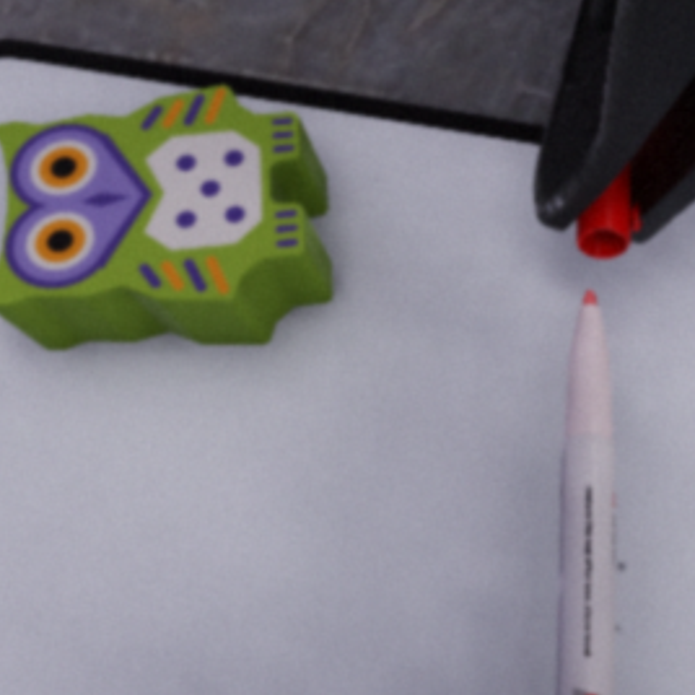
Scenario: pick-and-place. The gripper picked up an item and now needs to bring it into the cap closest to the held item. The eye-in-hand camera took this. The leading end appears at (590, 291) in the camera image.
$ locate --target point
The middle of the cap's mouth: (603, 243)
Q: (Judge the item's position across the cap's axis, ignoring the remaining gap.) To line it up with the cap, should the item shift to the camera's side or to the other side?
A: the camera's side
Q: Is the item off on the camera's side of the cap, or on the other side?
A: the other side
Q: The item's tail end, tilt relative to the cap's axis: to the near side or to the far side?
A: Near side
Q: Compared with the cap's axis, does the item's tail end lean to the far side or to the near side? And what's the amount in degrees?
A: 2° to the near side
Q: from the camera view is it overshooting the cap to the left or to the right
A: to the left
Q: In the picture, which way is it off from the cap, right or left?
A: left
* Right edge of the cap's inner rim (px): (626, 244)
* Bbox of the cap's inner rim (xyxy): [580, 230, 626, 256]
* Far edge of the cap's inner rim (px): (603, 256)
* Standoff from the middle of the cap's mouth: 8.2 mm
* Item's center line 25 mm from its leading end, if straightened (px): (590, 409)
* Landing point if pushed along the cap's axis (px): (590, 254)
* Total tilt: 3°
